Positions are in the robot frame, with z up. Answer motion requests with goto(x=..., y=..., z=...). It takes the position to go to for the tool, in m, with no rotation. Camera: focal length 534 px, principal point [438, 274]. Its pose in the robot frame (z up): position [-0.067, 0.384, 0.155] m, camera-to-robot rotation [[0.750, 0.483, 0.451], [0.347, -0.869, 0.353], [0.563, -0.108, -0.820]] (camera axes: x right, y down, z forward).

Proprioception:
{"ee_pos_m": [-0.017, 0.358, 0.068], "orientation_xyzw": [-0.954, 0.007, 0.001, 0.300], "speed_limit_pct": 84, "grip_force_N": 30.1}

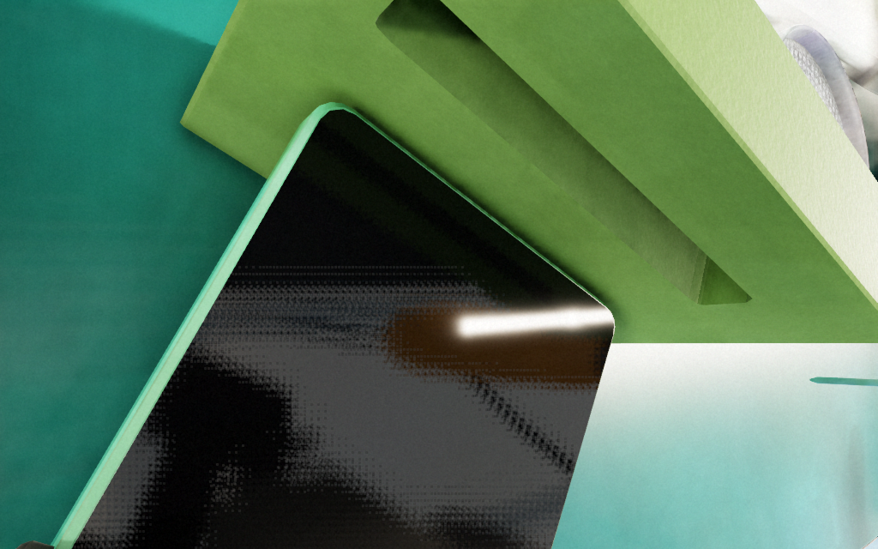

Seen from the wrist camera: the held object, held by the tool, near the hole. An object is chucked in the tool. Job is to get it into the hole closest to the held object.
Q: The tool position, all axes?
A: [-0.017, 0.358, 0.068]

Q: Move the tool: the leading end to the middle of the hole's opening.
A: goto(x=-0.016, y=0.360, z=0.093)
